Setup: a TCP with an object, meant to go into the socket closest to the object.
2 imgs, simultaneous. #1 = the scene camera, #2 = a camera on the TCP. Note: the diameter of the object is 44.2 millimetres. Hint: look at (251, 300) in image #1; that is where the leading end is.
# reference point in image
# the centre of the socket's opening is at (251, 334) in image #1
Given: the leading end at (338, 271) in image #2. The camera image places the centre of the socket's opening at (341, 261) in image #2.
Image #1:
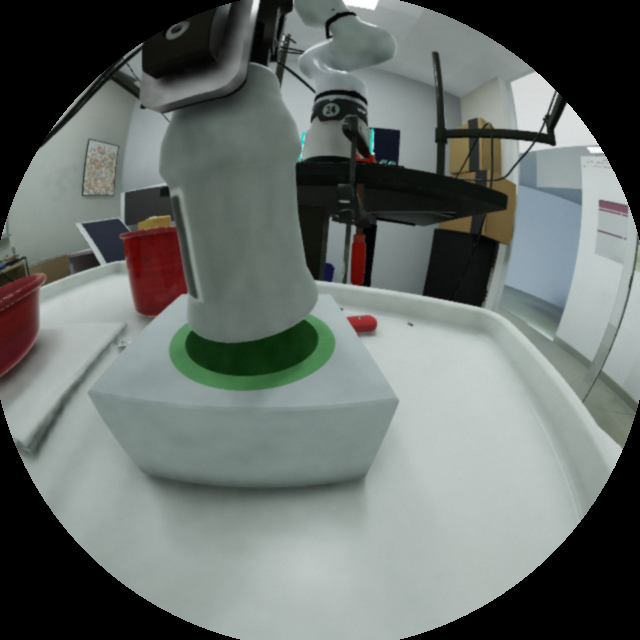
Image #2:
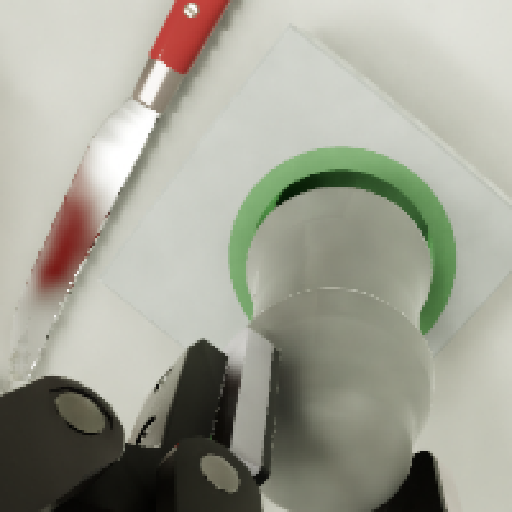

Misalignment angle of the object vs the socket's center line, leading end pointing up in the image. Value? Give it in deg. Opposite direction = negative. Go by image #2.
+12
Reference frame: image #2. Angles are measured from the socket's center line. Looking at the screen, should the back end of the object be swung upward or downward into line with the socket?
upward
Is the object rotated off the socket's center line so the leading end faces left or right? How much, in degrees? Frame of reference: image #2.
left, 2°
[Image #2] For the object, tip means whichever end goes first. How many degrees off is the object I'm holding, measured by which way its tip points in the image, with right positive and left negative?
-2°
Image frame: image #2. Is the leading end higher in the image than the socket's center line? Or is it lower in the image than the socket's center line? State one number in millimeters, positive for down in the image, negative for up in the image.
-0.7
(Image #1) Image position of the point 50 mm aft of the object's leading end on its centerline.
(229, 142)
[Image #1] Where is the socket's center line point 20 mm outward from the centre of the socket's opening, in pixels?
(249, 278)
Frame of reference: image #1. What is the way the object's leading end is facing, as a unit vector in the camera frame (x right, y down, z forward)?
[0.03, 0.82, 0.57]
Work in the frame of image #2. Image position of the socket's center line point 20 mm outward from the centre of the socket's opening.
(335, 282)
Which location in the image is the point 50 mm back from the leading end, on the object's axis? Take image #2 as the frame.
(331, 395)
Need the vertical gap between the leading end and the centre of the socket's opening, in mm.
12.2 mm
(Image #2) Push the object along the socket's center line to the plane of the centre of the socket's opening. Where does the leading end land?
(342, 258)
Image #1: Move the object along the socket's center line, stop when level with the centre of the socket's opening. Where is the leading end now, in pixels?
(253, 333)
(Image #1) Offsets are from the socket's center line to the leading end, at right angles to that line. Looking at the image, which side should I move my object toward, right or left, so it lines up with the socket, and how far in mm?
Left, 0.7 mm
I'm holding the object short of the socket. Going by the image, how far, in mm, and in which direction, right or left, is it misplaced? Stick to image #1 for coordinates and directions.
0.7 mm, right
